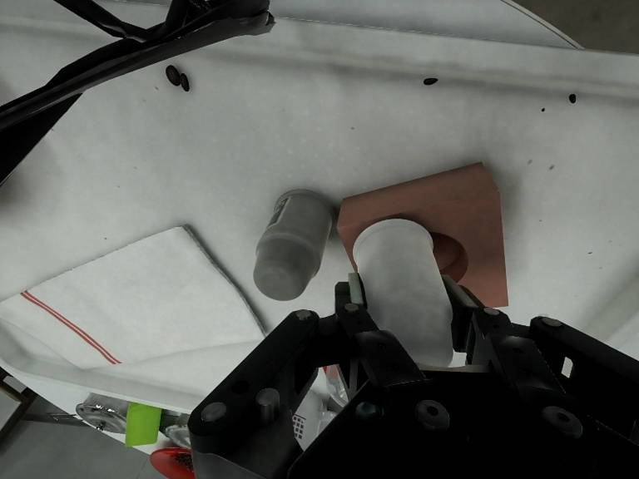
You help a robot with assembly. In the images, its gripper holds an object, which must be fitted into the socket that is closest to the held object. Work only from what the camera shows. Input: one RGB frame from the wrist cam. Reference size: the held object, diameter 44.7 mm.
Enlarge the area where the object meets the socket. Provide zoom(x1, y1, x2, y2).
zoom(290, 150, 560, 420)
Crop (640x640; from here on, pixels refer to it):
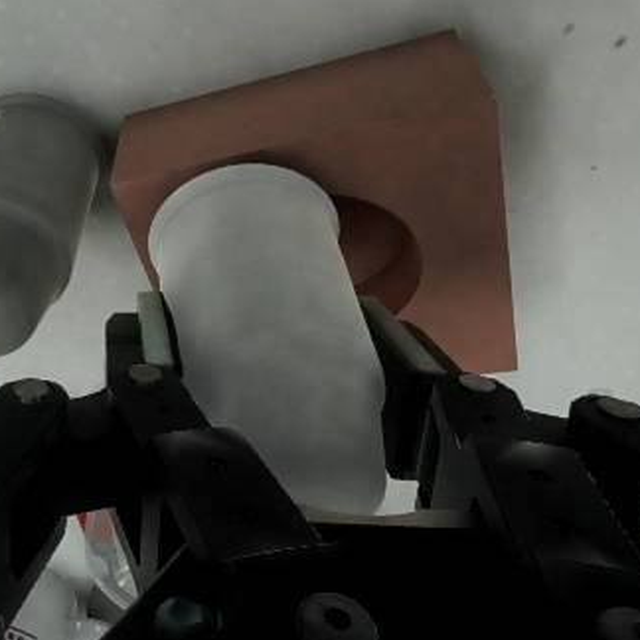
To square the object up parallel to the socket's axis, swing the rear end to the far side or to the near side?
Near side
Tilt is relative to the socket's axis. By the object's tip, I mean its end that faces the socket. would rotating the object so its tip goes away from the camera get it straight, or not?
yes
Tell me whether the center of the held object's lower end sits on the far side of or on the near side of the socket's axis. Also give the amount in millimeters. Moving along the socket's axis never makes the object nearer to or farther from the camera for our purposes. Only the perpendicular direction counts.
17 mm to the near side
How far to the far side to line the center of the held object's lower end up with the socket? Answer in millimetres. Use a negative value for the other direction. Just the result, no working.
17
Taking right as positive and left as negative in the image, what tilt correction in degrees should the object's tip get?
6°
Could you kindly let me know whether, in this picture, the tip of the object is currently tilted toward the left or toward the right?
The tip is tilted toward the left.
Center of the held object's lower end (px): (240, 235)
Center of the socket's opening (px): (316, 273)
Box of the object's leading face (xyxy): [150, 161, 334, 299]
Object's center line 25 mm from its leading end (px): (256, 310)
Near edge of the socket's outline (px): (312, 194)
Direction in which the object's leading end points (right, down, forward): [0.05, -0.62, 0.79]
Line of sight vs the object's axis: 41 degrees
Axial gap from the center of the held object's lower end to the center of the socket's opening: 4 mm
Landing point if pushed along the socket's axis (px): (240, 226)
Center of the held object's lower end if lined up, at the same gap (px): (318, 283)
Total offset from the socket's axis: 24 mm
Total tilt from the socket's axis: 7 degrees
